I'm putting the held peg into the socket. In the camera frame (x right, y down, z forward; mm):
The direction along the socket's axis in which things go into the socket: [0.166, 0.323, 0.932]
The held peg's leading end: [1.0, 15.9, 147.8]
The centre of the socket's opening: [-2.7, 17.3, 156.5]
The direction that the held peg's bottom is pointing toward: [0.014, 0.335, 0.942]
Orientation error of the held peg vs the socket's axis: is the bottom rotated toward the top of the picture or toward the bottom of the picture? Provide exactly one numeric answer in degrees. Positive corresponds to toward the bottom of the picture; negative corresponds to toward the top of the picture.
0
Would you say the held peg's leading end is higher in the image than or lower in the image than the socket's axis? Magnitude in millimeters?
Lower, 2 mm
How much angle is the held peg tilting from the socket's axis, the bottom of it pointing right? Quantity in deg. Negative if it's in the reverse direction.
-9
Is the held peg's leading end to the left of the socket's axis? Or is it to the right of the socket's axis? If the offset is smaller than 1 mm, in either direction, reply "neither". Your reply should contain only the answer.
Right
